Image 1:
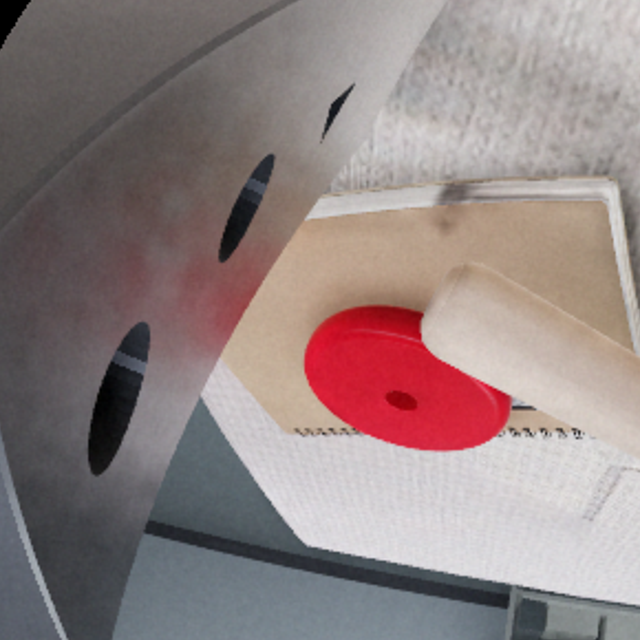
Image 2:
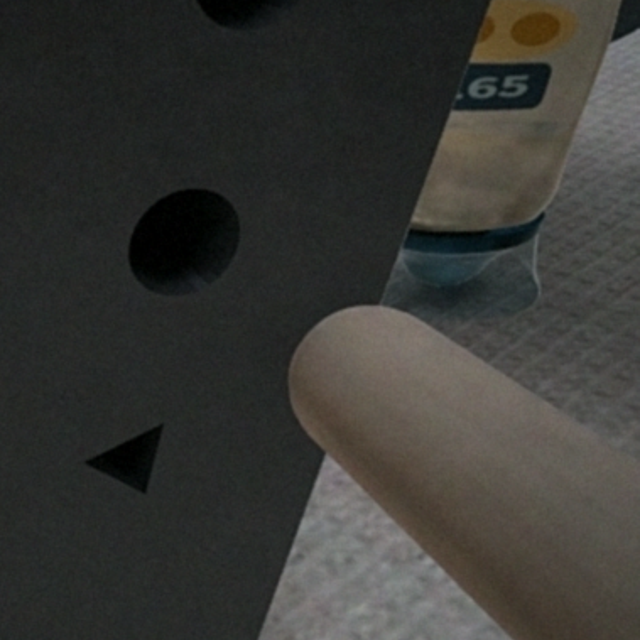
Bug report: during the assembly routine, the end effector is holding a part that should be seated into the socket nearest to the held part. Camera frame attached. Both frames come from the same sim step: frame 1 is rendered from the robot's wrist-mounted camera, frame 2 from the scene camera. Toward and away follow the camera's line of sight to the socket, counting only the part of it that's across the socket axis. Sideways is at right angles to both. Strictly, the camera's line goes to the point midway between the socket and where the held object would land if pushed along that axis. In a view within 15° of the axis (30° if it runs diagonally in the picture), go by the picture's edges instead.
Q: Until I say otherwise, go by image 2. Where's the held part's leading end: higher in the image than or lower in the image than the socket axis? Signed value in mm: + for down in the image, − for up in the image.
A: -2.0
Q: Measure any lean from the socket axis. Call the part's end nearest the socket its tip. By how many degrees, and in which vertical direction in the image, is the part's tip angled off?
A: 2° down
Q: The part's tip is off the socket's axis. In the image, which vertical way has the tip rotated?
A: Down
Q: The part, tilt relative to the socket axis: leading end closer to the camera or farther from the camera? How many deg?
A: farther, 2°
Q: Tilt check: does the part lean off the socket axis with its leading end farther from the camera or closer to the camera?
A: farther
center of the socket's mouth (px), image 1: (246, 207)
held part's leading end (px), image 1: (433, 296)
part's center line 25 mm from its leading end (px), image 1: (573, 369)
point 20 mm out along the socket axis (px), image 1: (361, 260)
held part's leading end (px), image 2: (336, 356)
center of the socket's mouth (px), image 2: (184, 243)
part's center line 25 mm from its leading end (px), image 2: (537, 514)
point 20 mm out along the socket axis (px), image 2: (260, 313)
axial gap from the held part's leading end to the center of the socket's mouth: 32.4 mm
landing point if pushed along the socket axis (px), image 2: (194, 232)
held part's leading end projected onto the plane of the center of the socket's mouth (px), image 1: (243, 208)
